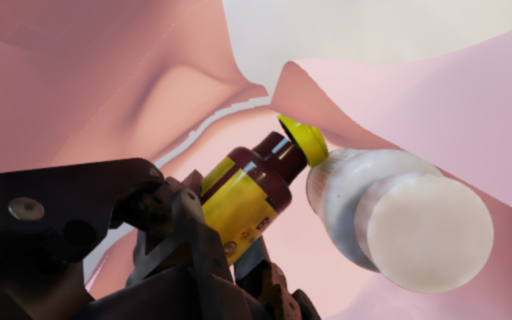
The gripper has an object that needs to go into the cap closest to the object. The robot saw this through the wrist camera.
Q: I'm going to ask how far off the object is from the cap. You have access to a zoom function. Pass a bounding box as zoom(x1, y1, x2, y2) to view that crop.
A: zoom(140, 70, 320, 250)
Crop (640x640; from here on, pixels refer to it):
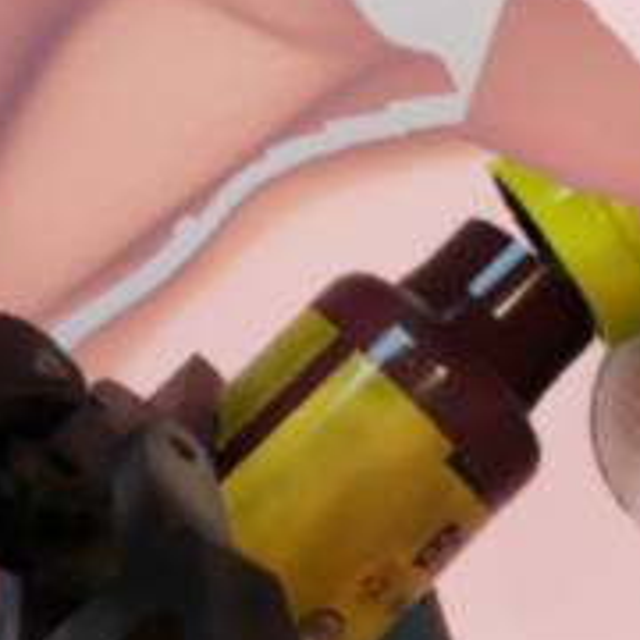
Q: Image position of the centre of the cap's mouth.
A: (547, 257)
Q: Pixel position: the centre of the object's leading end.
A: (528, 282)
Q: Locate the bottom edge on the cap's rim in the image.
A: (603, 341)
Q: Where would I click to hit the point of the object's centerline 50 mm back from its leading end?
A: (326, 484)
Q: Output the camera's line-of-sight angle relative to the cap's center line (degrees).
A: 86°
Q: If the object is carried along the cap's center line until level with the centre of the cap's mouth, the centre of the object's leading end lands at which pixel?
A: (553, 265)
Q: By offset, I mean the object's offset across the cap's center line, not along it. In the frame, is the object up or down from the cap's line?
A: It's down from the line in the frame.
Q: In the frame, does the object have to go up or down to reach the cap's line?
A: It has to go up in the frame.
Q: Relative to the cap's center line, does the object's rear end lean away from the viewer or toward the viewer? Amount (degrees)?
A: Toward, 13°
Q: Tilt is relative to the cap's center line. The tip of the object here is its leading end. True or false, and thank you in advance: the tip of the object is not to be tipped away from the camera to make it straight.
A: True
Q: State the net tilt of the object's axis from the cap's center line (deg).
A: 17°
